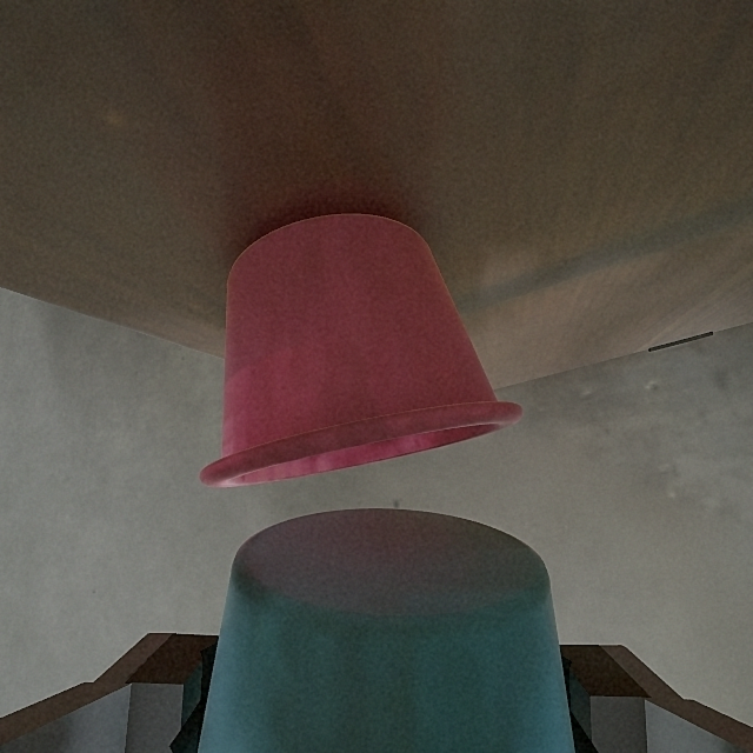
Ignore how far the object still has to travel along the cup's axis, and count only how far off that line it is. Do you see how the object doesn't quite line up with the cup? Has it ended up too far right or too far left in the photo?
It's ended up too far right.
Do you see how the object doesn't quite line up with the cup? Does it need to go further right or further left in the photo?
It needs to go further left.
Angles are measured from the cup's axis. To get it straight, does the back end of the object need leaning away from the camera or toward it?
Toward the camera
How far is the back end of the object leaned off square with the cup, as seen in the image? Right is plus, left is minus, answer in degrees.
-13.0°
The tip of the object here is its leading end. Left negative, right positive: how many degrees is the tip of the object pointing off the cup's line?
13.0°
